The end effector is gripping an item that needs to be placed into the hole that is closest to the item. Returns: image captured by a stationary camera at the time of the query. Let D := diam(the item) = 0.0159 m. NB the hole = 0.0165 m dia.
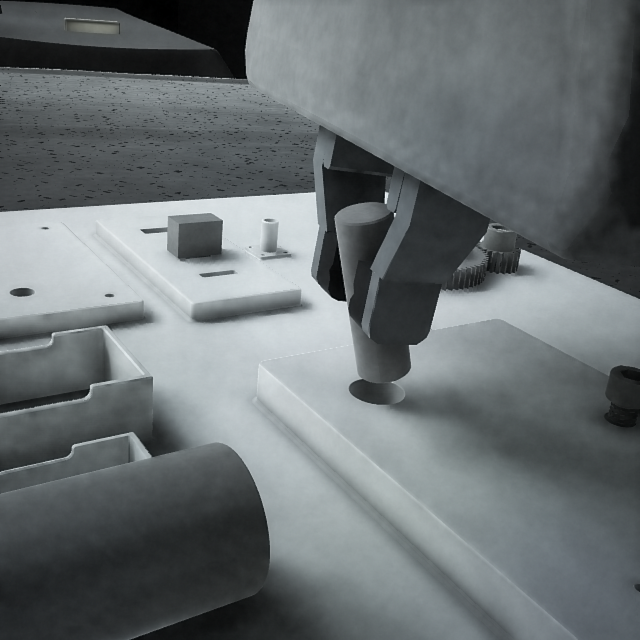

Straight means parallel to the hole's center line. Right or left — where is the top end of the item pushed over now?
It is pushed over to the left.

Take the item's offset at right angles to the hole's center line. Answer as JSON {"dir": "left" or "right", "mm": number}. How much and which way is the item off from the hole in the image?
{"dir": "right", "mm": 1.3}

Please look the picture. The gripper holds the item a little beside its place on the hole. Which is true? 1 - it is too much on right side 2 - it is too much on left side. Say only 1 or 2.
1

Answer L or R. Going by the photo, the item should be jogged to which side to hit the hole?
L

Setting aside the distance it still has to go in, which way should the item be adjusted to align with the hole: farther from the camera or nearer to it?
Farther

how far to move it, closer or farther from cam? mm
farther, 3.1 mm

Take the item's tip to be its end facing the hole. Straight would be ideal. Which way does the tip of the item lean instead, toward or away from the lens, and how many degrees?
Away from the lens, 7°

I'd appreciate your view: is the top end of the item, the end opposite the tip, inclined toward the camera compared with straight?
Yes

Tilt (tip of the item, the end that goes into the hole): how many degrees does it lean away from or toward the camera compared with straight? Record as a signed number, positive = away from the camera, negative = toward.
7°
